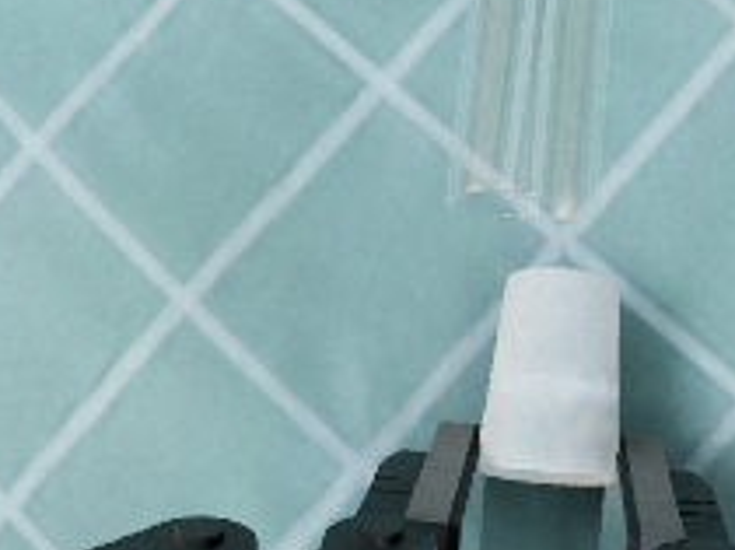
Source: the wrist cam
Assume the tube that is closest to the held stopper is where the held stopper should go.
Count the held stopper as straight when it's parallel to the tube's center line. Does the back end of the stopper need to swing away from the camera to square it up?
Yes
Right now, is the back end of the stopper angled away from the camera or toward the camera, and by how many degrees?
Toward the camera, 9 degrees
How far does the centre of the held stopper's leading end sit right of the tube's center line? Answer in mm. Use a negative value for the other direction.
7
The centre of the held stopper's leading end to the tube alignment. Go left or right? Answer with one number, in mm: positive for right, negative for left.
-7
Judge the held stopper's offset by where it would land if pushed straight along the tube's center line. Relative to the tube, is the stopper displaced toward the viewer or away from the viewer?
Away from the viewer
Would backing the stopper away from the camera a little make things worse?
Yes
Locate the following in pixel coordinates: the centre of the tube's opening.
[520, 209]
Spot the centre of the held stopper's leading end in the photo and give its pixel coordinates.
[562, 281]
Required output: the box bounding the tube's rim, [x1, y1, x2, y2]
[452, 194, 588, 222]
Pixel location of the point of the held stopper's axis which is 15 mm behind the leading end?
[554, 385]
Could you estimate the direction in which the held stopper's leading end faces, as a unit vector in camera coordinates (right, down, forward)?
[0.09, -0.93, 0.36]
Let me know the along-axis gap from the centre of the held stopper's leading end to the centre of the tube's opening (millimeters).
8
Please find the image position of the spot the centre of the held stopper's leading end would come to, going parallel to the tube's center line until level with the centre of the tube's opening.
[567, 228]
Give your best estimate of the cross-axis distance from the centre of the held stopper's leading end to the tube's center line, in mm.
14
